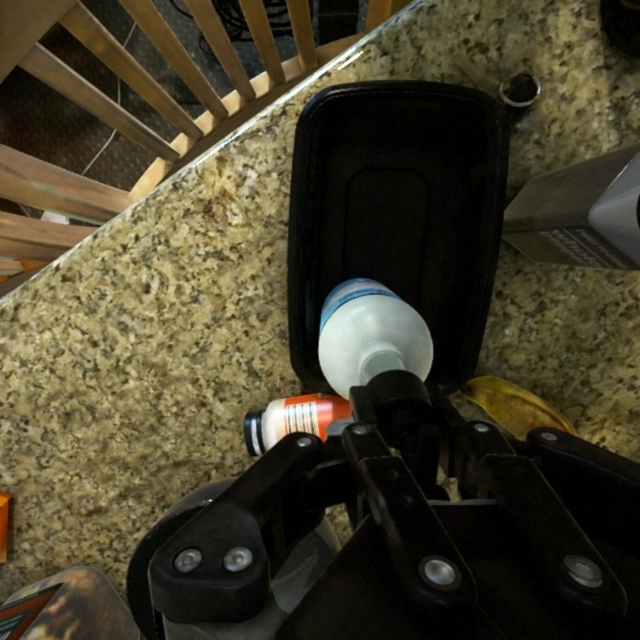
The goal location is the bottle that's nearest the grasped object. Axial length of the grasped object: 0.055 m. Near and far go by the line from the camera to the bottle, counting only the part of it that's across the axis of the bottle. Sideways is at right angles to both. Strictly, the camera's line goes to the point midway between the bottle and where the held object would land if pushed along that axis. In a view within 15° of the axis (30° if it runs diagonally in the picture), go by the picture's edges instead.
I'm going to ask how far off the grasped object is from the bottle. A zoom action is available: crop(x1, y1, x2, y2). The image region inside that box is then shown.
crop(260, 320, 460, 520)
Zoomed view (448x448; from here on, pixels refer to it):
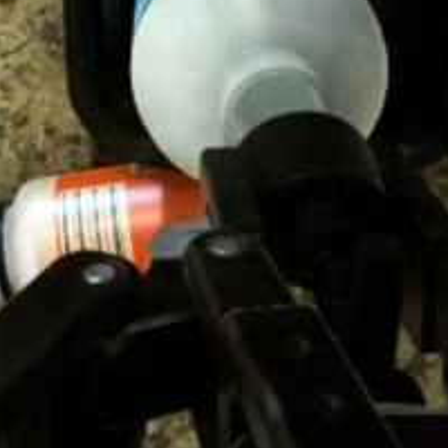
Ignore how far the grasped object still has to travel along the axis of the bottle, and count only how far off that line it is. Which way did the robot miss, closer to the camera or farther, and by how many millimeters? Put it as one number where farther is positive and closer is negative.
+4 mm
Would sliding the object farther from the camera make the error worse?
Yes
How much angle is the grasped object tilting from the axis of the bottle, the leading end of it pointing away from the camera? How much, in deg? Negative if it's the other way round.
-16
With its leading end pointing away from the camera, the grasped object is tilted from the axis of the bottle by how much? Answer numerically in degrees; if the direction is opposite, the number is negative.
-16
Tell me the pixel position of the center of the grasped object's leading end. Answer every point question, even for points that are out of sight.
(299, 165)
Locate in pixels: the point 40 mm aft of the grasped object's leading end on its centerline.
(346, 332)
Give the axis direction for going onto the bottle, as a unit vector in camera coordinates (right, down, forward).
[0.02, -0.20, 0.98]
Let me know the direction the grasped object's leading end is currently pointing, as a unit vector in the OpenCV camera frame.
[-0.01, -0.48, 0.88]
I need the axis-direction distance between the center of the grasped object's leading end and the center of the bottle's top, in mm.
17 mm
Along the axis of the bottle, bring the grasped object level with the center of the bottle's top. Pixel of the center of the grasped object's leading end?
(285, 134)
